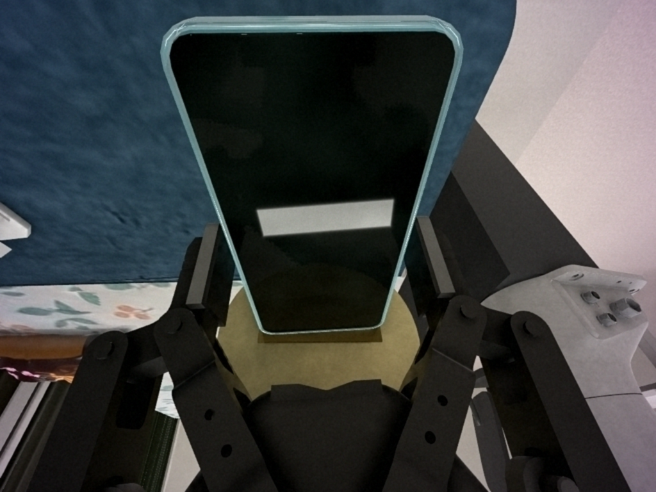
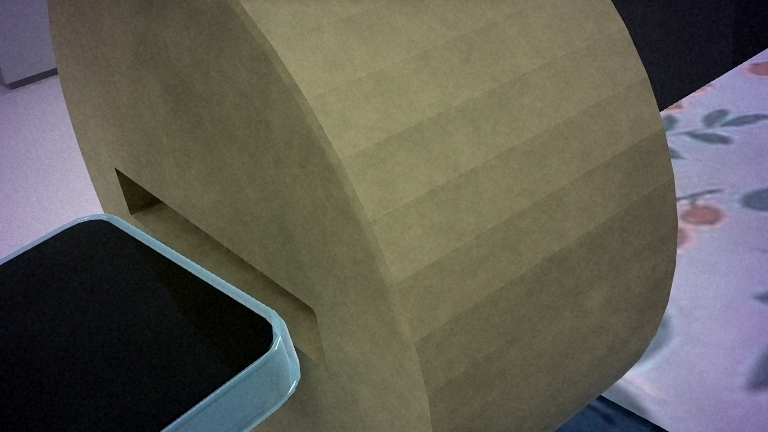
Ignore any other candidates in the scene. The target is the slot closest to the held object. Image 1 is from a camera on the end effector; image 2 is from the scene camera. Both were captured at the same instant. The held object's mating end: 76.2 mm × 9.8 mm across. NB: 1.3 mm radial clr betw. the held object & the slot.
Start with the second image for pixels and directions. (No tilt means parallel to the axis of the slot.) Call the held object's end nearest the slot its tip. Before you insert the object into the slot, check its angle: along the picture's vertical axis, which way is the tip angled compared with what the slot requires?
Up
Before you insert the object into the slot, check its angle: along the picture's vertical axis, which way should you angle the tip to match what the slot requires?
Down
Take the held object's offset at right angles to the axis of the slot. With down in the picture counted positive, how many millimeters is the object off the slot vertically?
3.1 mm
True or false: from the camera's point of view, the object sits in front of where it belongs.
False
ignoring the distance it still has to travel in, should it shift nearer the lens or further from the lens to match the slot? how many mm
nearer the lens, 2.8 mm
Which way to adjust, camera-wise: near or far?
Near.
